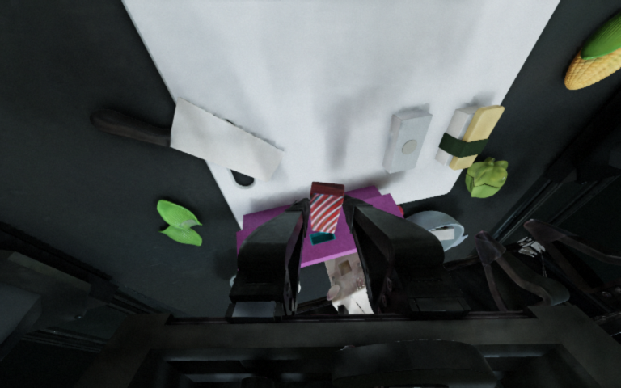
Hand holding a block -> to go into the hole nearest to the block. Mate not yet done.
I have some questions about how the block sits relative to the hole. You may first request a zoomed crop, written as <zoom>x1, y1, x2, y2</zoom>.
<zoom>280, 150, 380, 250</zoom>
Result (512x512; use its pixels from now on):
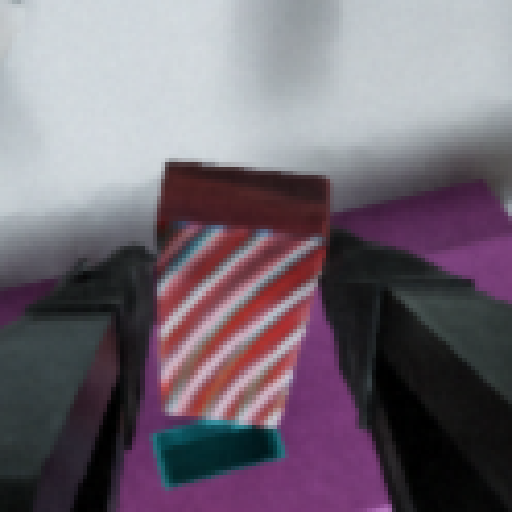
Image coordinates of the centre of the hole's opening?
(217, 445)
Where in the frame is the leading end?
(221, 396)
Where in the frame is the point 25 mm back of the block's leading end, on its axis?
(227, 346)
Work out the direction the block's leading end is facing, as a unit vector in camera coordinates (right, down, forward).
[0.01, 0.53, 0.85]
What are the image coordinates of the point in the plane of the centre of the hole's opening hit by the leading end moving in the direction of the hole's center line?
(220, 423)
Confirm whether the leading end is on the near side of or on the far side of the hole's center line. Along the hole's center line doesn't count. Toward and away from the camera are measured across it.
far side
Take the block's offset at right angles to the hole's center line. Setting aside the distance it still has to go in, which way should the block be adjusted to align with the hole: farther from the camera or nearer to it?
Nearer
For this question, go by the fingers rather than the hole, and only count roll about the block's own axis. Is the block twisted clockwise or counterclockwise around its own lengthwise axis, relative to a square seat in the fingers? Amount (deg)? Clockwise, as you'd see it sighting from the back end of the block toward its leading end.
clockwise, 9°
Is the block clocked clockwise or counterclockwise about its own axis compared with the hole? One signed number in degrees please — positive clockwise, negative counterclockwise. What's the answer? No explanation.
22
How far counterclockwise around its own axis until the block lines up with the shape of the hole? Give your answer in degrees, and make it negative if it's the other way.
22
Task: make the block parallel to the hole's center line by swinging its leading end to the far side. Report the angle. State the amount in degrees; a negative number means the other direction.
1
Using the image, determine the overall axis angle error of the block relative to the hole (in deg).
2°
